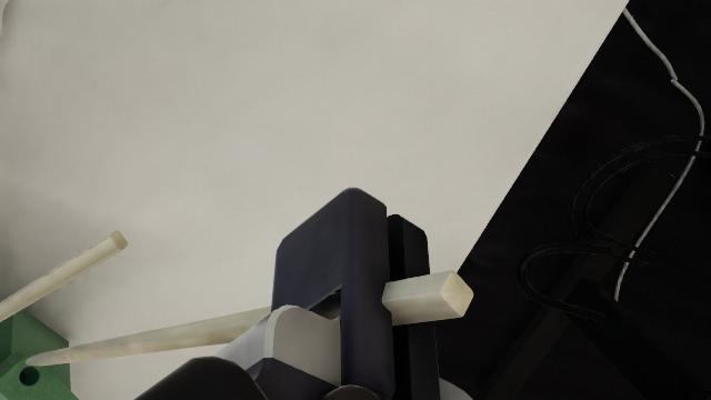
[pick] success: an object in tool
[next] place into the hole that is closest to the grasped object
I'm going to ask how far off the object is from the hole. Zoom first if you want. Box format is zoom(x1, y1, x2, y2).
zoom(0, 280, 120, 400)
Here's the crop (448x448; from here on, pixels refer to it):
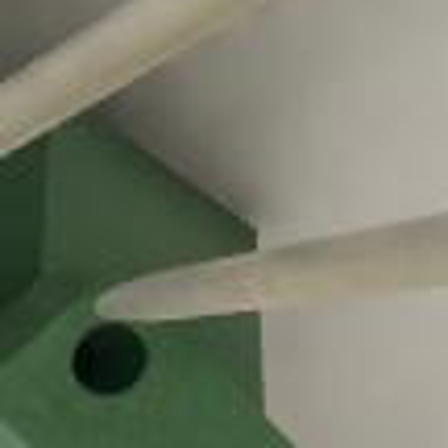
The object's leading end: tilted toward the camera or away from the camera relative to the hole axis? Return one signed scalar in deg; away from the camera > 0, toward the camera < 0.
+1.4
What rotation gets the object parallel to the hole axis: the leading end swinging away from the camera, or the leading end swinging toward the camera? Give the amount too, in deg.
Toward, 1.4°
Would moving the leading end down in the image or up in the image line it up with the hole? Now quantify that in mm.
Down, 5 mm
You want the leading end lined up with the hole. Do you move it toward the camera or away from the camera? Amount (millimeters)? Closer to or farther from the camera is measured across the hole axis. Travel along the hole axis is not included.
0 mm
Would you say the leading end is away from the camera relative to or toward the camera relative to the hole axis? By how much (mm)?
0 mm
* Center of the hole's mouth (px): [110, 359]
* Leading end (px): [105, 305]
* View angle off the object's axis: 13.8°
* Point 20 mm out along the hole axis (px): [172, 352]
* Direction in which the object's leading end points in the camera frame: [-0.60, 0.21, 0.77]
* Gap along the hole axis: 0 mm
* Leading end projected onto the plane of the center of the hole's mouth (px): [104, 305]
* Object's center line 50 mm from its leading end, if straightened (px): [275, 275]
